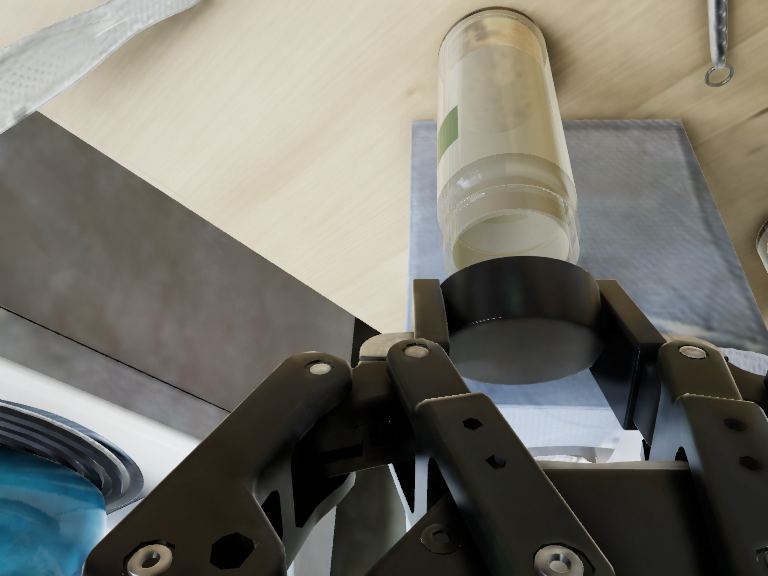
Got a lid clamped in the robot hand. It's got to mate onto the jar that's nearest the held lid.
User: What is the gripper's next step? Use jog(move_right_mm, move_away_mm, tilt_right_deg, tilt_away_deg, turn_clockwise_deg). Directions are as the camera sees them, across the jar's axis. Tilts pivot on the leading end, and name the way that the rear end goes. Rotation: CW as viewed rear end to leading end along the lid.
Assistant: jog(-0.1, 0.0, 1, -10, 0)
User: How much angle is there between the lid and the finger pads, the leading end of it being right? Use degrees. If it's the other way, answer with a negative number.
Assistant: 2
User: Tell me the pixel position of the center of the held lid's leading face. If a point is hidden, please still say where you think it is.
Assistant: (514, 299)
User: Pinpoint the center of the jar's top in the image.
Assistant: (510, 257)
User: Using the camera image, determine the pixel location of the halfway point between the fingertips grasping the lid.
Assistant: (508, 311)
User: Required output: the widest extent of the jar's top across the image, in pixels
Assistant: 136
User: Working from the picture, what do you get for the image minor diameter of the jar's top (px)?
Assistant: 90
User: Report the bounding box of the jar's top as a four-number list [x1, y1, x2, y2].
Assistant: [443, 208, 579, 299]
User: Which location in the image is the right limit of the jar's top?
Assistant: (579, 250)
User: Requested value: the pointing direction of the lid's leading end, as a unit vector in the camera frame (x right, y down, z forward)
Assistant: [0.04, -0.86, 0.51]
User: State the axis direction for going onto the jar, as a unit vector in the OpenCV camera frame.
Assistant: [0.05, -0.76, 0.64]
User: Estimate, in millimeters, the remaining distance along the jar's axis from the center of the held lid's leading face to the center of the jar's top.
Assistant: 14.5 mm
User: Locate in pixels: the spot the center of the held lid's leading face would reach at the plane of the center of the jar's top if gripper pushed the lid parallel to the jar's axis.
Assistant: (510, 257)
